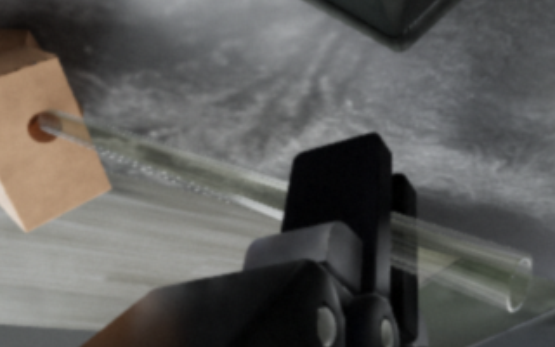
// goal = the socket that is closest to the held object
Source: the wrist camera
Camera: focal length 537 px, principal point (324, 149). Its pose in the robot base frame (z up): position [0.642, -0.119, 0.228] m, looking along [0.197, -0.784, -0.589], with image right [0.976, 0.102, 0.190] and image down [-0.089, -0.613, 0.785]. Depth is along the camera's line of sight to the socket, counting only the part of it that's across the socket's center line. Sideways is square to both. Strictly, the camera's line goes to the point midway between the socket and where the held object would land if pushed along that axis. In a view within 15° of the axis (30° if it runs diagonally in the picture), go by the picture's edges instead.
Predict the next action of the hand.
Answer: Tilt the held object's tail end 4.1° down in the image, pivoting on its leading end. Move the held object 4 mm down in the image. Then slide it straight in.
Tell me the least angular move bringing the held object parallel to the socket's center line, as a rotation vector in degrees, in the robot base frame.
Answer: [3, -3, -1]
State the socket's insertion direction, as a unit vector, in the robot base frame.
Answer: [-0.53, -0.45, -0.72]
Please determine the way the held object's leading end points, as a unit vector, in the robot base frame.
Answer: [-0.56, -0.50, -0.66]
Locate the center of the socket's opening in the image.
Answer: (45, 127)
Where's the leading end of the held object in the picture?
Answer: (49, 120)
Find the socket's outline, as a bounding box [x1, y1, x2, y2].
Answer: [27, 111, 62, 143]
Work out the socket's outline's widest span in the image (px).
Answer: 35
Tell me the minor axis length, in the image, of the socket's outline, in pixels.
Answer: 31
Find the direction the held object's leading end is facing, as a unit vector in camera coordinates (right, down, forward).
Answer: [-0.72, -0.17, 0.67]
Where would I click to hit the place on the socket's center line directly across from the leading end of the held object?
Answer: (45, 127)
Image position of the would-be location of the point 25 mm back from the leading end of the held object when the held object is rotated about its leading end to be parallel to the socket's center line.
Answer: (72, 132)
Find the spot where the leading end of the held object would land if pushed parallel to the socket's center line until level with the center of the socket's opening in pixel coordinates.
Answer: (49, 119)
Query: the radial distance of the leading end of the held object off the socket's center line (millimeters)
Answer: 4
